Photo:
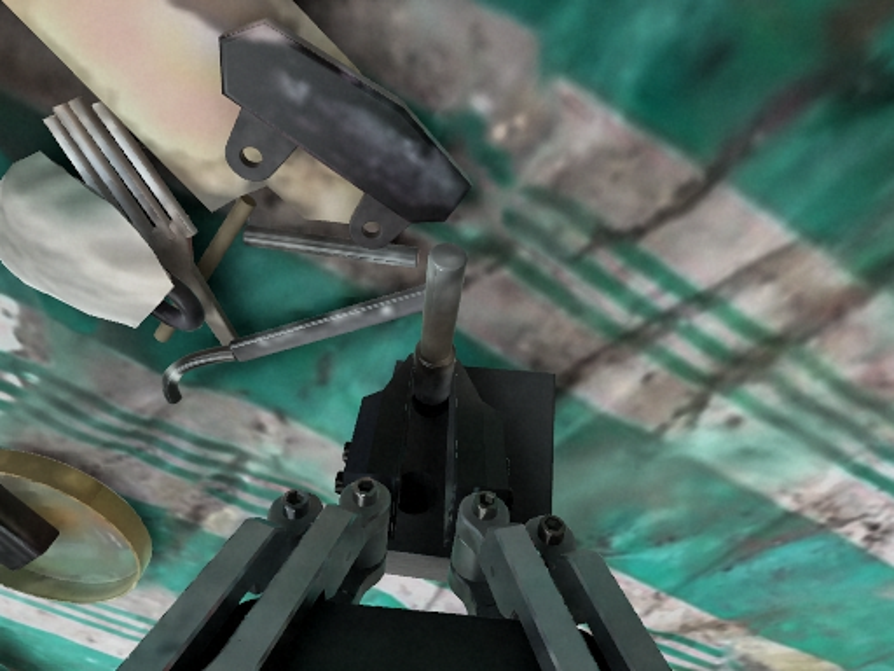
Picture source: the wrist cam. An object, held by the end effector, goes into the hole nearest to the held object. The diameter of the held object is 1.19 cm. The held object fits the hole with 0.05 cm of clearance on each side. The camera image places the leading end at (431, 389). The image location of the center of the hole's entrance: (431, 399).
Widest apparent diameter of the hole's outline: 41 px
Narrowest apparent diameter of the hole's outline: 35 px
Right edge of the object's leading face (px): (450, 387)
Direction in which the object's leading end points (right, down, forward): [-0.07, 0.58, 0.81]
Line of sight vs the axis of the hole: 30°
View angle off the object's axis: 30°
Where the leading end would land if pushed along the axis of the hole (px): (432, 393)
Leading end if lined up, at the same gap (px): (431, 396)
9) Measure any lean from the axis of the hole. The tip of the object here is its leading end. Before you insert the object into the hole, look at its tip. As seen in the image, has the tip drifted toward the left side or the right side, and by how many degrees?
The left side, 7 degrees
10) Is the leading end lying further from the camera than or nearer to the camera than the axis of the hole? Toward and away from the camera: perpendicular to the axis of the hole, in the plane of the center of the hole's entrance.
Further
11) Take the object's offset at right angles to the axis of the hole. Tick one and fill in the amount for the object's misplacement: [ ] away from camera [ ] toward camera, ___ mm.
Away from camera, 2.2 mm
